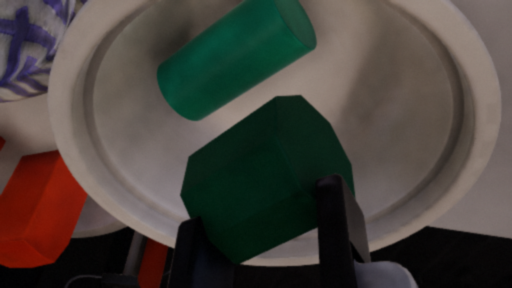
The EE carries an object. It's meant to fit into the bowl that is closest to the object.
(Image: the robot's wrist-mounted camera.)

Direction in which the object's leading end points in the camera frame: [0.05, -0.71, 0.71]

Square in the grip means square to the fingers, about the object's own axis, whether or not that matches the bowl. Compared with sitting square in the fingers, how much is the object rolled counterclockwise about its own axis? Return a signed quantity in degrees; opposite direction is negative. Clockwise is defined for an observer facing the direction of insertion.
+14
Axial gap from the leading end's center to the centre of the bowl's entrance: 0.9 mm
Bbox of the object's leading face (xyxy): [212, 91, 333, 173]
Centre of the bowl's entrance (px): (268, 158)

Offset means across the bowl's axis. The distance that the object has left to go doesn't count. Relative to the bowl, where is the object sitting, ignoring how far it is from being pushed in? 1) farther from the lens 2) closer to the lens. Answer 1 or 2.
2

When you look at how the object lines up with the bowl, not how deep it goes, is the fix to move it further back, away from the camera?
Yes
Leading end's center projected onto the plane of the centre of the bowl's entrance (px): (270, 134)
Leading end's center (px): (270, 136)
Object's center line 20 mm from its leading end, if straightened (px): (268, 181)
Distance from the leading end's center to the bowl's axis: 12.1 mm
